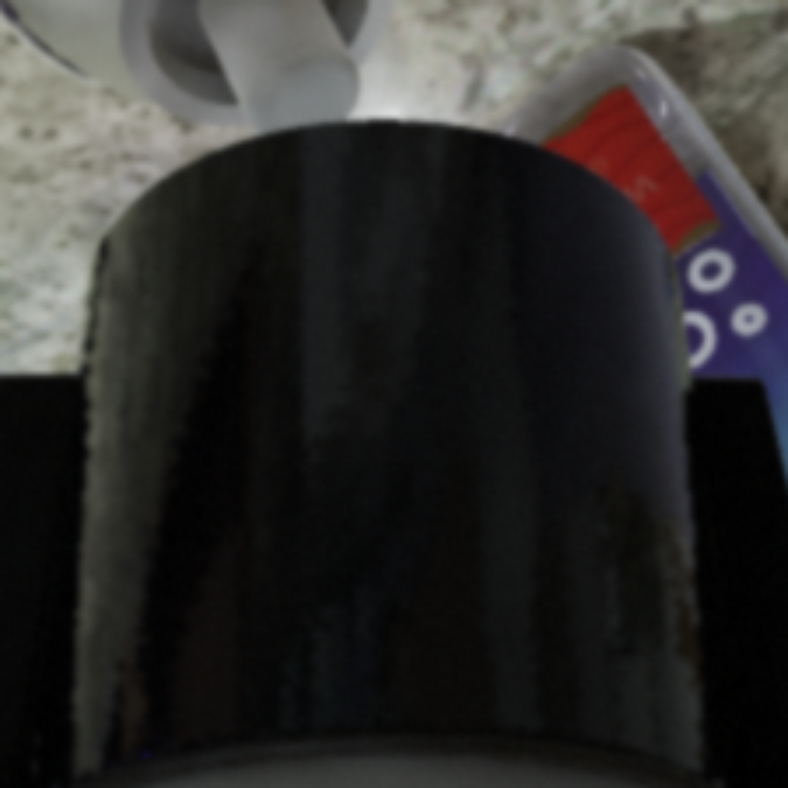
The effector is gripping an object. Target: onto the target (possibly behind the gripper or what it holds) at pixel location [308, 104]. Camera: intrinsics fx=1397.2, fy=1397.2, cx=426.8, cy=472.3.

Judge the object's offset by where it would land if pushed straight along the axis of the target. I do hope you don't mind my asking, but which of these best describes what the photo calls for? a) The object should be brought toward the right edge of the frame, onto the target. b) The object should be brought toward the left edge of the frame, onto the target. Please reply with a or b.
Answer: a

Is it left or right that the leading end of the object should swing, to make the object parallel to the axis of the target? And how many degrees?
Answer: left, 21°

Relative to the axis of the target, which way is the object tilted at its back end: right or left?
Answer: left
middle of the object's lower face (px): (385, 328)
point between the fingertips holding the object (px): (382, 420)
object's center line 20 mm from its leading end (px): (386, 527)
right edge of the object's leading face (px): (678, 273)
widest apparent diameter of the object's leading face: 592 px
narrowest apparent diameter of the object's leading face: 356 px
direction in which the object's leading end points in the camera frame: [-0.02, -0.86, 0.50]
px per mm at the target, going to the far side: 7.2
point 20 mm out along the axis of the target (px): (384, 250)
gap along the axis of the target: 28 mm
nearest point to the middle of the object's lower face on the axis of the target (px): (418, 314)
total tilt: 22°
